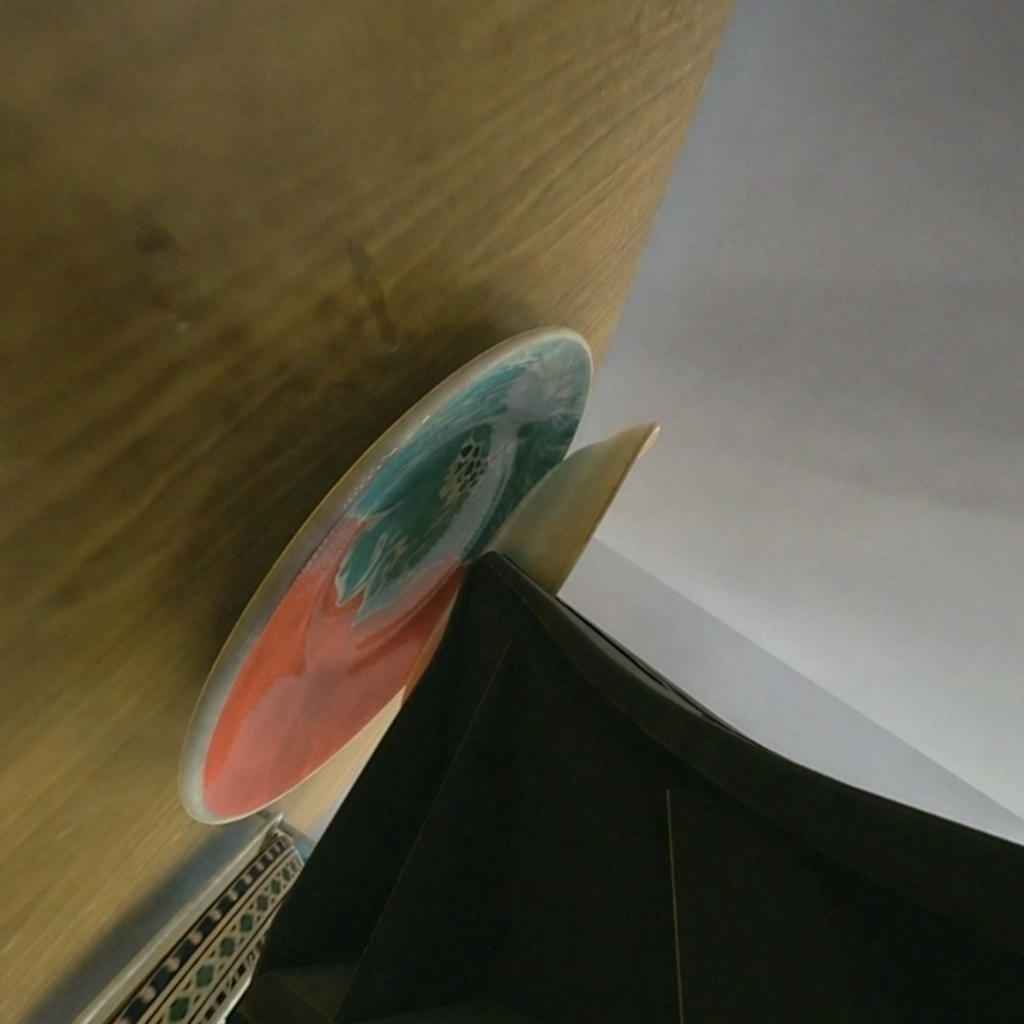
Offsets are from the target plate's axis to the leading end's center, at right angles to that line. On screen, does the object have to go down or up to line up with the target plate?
Down

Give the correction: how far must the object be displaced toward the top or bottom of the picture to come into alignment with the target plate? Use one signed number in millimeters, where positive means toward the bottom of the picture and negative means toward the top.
+9.3 mm

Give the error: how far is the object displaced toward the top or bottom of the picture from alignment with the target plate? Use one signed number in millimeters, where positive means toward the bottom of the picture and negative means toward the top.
-9.3 mm

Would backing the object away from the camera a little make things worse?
Yes

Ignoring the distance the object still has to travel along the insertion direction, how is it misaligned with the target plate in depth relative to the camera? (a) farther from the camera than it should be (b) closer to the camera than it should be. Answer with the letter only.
a

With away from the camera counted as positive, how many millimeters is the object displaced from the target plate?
24.9 mm
